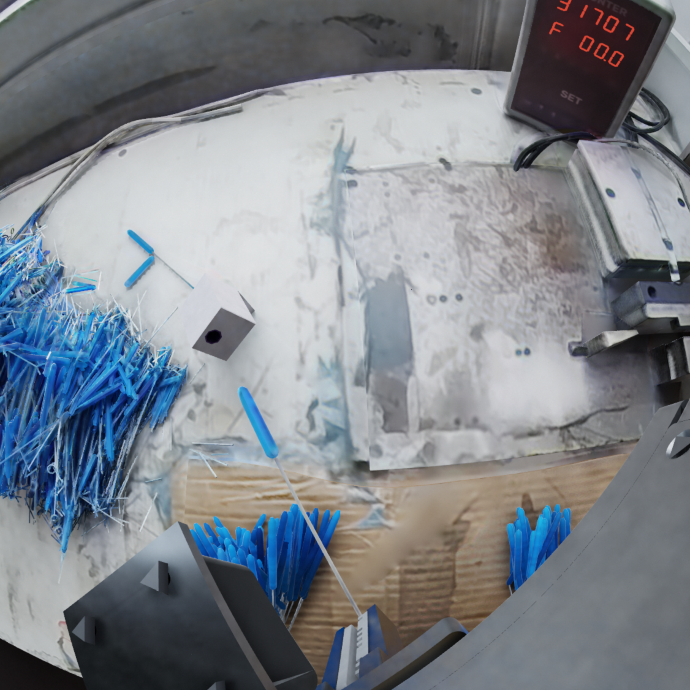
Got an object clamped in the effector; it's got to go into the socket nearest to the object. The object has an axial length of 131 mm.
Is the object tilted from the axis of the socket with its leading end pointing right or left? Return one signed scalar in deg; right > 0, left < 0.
-1
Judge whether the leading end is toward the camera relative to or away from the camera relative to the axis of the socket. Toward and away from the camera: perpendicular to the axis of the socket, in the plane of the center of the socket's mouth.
away
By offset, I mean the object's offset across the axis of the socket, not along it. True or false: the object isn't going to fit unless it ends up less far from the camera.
True
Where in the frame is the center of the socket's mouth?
(213, 336)
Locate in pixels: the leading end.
(241, 388)
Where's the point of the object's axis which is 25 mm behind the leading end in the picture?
(258, 424)
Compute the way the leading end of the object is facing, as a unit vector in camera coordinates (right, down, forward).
[-0.42, -0.65, 0.63]
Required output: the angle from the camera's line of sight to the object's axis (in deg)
48
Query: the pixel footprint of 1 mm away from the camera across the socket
1.4
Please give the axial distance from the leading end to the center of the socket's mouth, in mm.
40
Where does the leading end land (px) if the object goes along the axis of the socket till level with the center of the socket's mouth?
(220, 340)
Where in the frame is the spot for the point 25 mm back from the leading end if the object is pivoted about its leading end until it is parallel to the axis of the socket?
(257, 424)
